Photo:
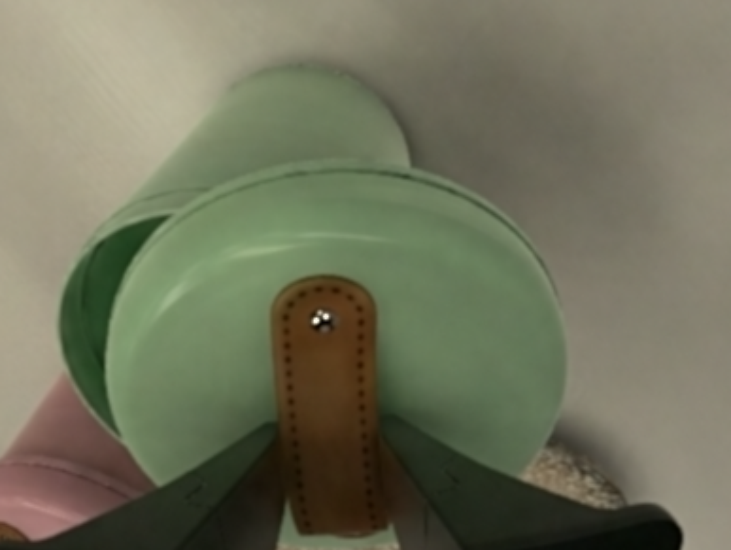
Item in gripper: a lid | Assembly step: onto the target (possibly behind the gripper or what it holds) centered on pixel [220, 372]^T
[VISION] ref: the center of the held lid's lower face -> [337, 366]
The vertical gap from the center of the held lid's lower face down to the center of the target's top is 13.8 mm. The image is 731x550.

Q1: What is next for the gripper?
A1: Tilt the lid's rear end 8 deg left, pivoting on its leading end. Shift the lid 29.2 mm left and 24.7 mm away from the camera. Then guide it straight on.

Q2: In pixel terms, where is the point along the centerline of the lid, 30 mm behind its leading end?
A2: [342, 455]

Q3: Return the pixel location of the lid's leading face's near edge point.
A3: [404, 165]

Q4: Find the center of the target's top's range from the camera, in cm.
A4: 19.8 cm

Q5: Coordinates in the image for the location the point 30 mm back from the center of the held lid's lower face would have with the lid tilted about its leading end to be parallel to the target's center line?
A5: [323, 451]

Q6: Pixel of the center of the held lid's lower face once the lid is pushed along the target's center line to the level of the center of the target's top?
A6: [342, 334]
